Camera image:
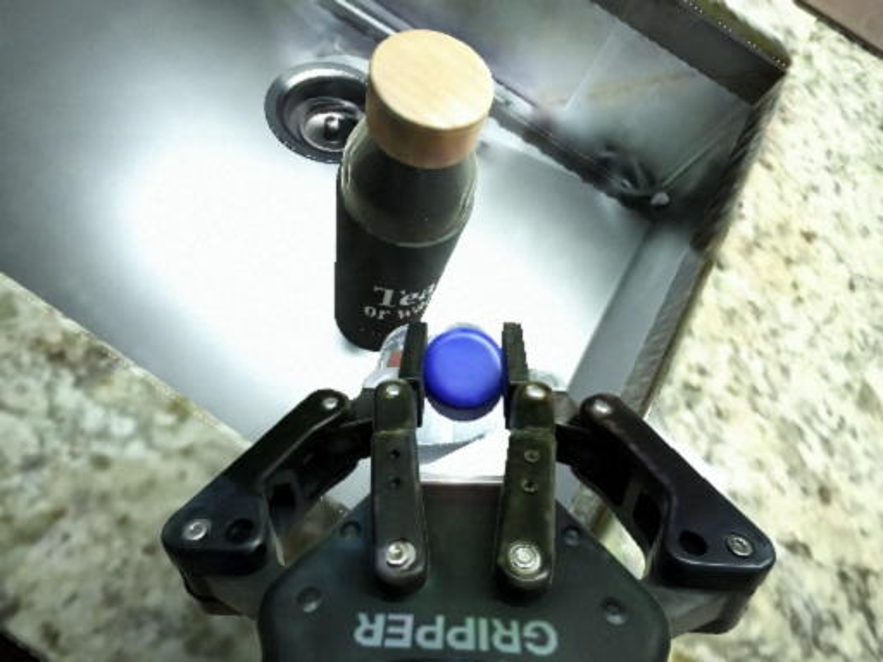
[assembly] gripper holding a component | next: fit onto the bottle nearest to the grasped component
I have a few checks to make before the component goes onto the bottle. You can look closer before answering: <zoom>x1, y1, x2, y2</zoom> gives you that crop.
<zoom>360, 260, 600, 500</zoom>
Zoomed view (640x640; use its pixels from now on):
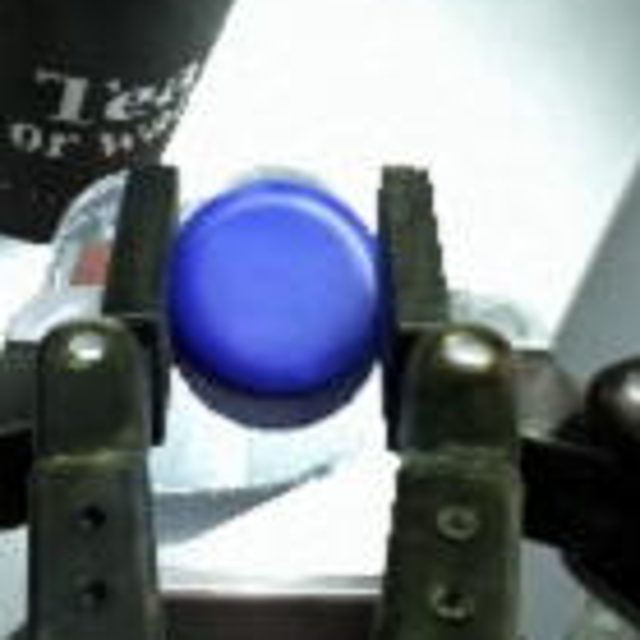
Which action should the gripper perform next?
Tilt the component's upper end 14.2° to the right, pivoting on its bottom. Move the component 3.4 mm to the right and 15.3 mm toward the top of the picture. Then guide it straight on.
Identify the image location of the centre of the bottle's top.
[285, 239]
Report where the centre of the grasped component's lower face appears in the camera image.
[275, 325]
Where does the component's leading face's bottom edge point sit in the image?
[276, 432]
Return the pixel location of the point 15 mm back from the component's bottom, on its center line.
[275, 296]
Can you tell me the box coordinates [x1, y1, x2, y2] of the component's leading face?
[168, 225, 382, 432]
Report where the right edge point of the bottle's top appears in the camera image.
[364, 244]
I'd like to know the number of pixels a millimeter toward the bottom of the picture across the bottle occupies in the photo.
6.2
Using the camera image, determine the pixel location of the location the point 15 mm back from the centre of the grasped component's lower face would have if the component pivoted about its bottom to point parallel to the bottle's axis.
[302, 298]
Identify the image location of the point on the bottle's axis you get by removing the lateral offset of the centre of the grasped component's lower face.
[295, 227]
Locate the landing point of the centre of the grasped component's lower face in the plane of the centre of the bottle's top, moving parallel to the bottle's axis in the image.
[265, 335]
